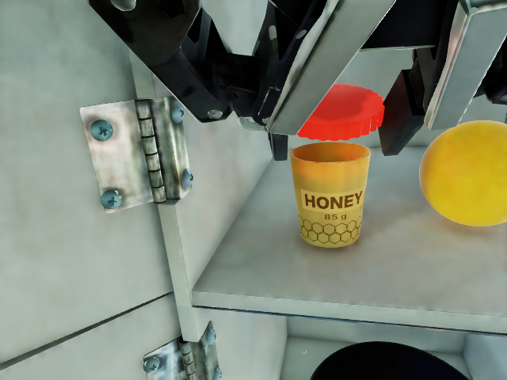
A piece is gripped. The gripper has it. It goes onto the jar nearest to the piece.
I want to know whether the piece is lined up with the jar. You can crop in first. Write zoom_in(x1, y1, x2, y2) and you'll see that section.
zoom_in(210, 60, 420, 270)
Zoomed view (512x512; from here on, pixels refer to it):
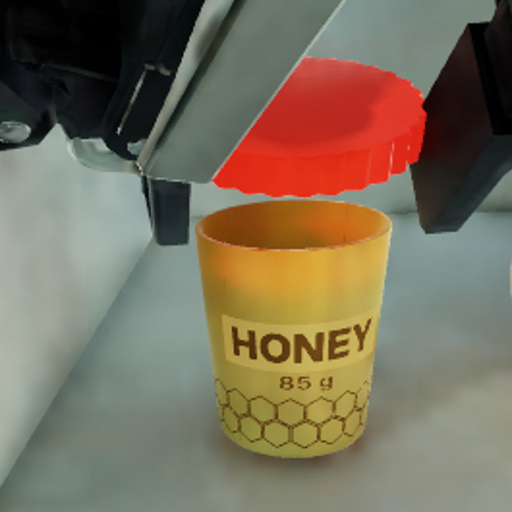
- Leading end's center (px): (291, 138)
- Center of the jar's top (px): (290, 222)
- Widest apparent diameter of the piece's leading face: 258 px
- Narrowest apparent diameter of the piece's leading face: 109 px
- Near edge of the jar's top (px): (290, 251)
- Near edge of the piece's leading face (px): (290, 199)
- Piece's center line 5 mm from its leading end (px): (292, 114)
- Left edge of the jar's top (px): (194, 224)
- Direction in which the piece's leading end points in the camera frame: [0.08, 0.80, 0.59]
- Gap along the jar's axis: 24 mm
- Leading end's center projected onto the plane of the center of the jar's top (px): (291, 251)
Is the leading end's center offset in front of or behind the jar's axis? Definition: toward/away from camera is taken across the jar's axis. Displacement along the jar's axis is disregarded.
In front
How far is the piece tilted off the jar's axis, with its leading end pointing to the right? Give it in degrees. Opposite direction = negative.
-2
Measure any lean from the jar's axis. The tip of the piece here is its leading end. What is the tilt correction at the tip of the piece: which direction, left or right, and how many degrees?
Right, 2°
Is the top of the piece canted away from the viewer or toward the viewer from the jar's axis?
Toward
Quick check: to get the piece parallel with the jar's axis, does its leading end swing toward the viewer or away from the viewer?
Toward
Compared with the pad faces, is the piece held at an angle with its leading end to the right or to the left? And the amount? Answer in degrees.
Right, 2°
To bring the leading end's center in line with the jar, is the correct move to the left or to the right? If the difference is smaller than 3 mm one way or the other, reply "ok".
ok
